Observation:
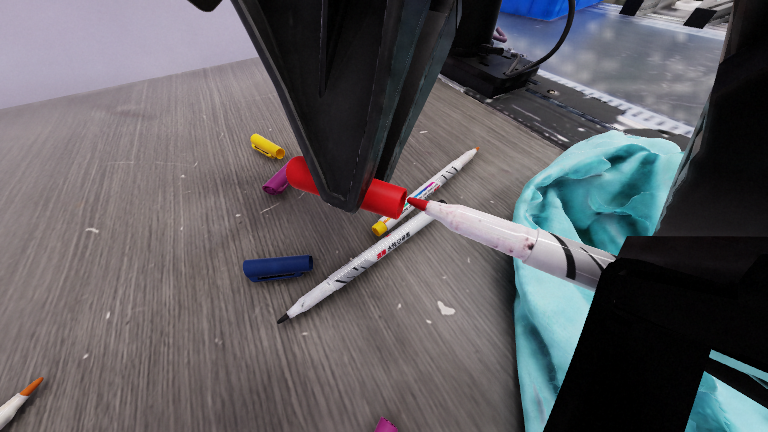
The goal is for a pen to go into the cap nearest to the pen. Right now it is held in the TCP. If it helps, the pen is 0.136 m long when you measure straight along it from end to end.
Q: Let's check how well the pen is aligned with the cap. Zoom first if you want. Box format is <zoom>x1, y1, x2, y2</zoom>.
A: <zoom>370, 150, 500, 280</zoom>
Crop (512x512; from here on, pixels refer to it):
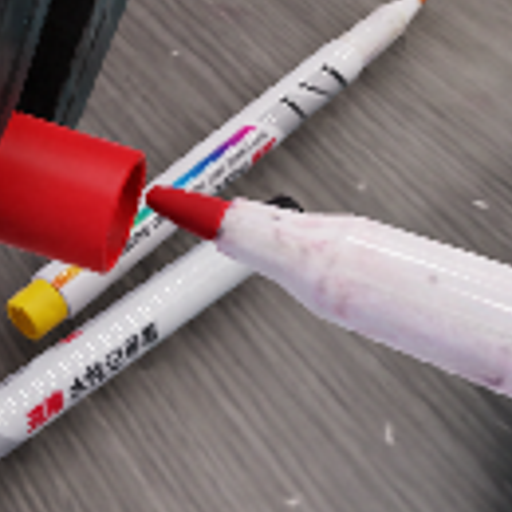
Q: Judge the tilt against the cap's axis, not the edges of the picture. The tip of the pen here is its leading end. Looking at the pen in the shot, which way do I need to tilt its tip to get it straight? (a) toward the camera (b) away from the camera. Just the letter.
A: a
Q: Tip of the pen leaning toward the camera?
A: No
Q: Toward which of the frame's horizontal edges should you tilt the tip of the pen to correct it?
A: Toward the bottom edge
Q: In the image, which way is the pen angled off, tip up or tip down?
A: Tip up
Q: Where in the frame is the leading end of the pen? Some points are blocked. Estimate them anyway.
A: [146, 194]
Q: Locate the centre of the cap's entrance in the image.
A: [125, 215]
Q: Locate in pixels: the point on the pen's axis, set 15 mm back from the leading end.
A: [324, 261]
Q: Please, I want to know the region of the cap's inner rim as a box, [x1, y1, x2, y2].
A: [105, 162, 144, 266]
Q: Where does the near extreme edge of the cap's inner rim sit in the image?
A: [115, 212]
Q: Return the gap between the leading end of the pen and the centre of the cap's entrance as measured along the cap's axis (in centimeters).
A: 0.1
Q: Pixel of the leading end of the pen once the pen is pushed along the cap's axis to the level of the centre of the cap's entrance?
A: [130, 189]
